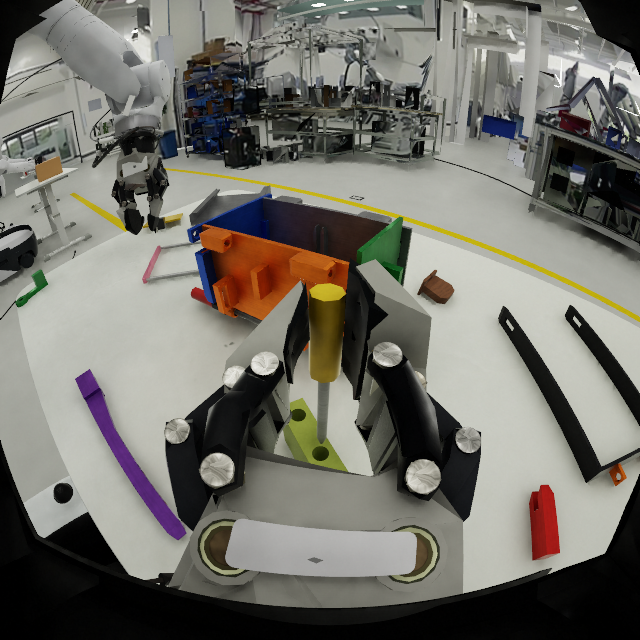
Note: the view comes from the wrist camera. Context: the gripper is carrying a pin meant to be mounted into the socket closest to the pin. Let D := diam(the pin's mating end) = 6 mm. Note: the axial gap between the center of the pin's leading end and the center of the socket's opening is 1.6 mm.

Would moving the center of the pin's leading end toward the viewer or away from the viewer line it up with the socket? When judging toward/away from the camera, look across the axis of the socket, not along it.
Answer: toward

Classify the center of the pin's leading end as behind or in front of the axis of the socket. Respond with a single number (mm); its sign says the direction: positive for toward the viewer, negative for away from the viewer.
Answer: -6.7

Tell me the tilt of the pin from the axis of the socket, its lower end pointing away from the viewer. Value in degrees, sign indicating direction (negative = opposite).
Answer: -5

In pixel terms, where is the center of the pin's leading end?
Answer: (321, 442)

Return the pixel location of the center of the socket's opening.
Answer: (320, 453)

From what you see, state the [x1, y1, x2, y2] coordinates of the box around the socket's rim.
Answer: [312, 446, 329, 460]

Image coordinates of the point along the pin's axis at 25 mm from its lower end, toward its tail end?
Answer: (322, 418)

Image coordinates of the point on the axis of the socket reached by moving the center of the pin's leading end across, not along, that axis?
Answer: (320, 452)

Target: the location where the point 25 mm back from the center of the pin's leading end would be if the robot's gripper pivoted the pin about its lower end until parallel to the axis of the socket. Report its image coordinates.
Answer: (321, 421)

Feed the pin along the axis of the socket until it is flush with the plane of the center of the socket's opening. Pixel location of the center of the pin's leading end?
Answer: (321, 444)

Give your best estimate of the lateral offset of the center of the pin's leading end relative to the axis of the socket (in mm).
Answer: 6.7
